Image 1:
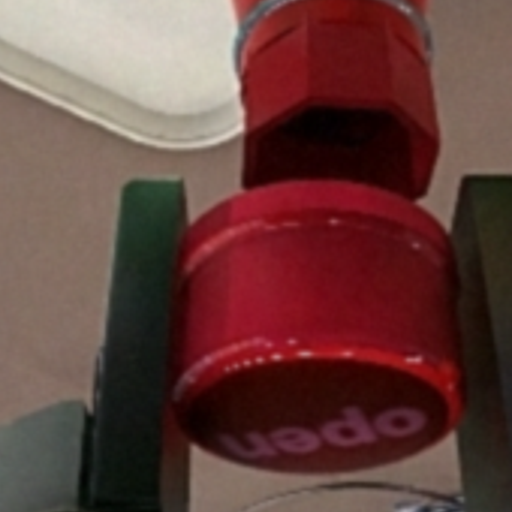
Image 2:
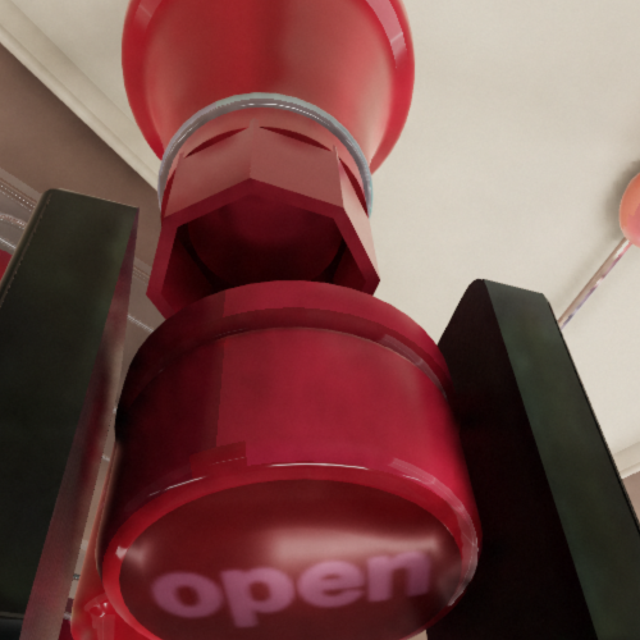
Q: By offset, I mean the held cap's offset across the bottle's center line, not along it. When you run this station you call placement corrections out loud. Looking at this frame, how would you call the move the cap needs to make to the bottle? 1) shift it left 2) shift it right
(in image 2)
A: 1
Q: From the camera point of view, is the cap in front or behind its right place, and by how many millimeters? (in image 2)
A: Behind, 2.7 mm
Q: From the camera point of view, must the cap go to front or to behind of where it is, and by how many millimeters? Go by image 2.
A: To front, 2.7 mm
